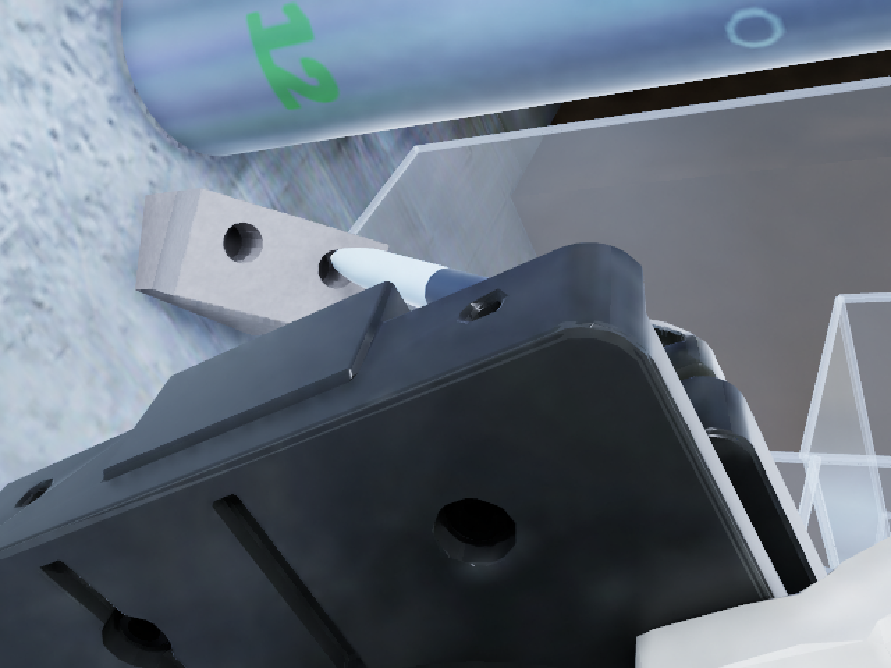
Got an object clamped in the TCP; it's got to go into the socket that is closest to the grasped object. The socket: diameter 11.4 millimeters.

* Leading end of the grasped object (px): (334, 258)
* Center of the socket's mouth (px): (336, 269)
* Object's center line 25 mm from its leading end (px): (367, 267)
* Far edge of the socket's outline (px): (354, 271)
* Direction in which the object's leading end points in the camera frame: [-0.43, -0.17, 0.89]
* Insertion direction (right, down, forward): [-0.46, -0.10, 0.88]
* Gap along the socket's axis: 7.4 mm
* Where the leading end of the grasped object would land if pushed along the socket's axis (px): (325, 257)
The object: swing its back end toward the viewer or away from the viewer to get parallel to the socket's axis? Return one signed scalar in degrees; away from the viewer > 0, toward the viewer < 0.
1
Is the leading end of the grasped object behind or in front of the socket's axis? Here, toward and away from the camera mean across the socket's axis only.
In front
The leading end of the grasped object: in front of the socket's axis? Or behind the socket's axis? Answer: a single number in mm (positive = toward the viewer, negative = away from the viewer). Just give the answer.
3.7
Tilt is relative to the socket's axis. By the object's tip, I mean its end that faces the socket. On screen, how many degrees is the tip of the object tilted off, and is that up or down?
4°, up
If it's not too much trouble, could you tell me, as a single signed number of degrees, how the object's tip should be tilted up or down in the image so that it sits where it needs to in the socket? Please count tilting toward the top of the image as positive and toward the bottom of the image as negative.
-4°
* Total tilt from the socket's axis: 4 deg
